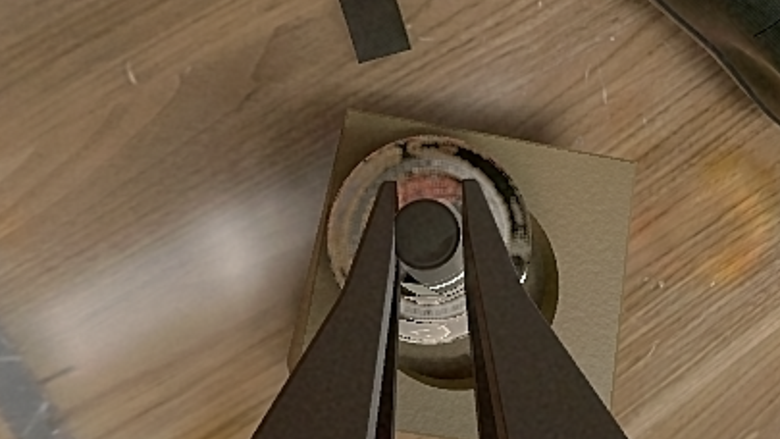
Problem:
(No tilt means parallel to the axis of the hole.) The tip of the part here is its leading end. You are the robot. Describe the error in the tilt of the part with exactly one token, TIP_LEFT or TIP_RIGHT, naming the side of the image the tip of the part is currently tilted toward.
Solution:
TIP_RIGHT
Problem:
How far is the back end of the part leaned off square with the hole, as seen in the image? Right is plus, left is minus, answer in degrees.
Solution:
-7°
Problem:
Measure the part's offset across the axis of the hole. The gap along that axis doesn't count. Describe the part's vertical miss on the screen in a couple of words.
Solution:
Too far up
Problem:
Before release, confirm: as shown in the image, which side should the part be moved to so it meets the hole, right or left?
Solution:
Right
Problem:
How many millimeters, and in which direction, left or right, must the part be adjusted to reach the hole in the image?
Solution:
12.7 mm, right
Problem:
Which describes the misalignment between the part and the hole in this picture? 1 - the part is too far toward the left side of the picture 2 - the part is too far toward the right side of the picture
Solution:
1
